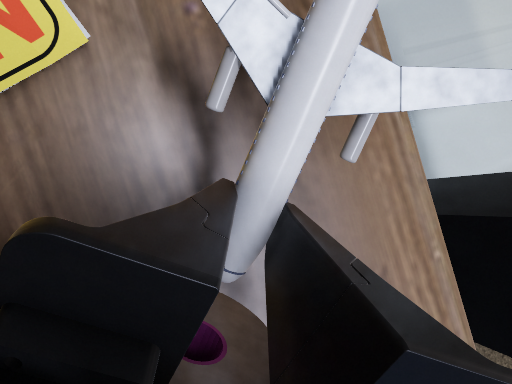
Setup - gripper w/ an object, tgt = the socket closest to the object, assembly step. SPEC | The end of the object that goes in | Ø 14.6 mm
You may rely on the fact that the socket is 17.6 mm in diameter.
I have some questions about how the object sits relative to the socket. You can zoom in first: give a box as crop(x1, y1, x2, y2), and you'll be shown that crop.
crop(120, 124, 380, 384)
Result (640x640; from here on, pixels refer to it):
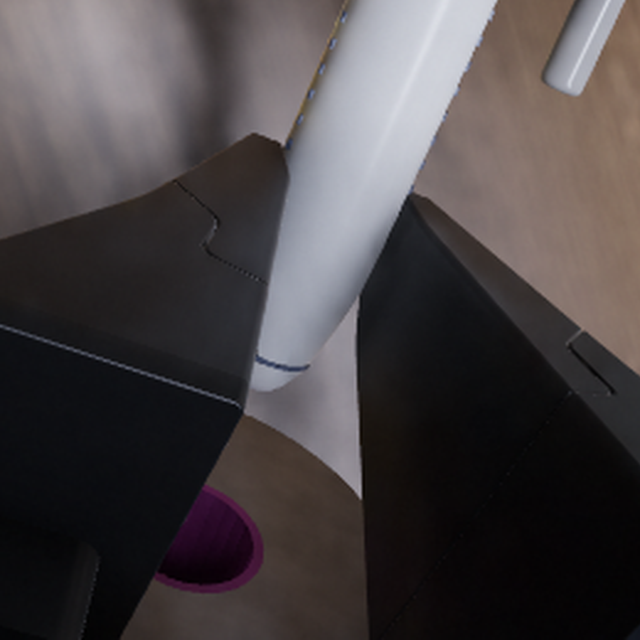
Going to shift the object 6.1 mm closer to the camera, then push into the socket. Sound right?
Not yet. Tilt the object's back end 6 deg closer to the camera, pivoting on its leading end. Then make that move, and push it straight in.
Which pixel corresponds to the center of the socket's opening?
(186, 531)
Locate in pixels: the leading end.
(249, 387)
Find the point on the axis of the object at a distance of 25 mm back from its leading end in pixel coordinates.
(326, 208)
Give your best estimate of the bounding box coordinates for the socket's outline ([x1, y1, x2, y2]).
[117, 482, 253, 584]
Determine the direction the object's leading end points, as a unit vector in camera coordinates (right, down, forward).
[-0.38, 0.89, 0.24]
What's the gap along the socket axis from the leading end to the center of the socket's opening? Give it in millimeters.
18.7 mm
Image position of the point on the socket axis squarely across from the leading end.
(236, 410)
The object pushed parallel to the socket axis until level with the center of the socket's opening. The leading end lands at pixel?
(201, 503)
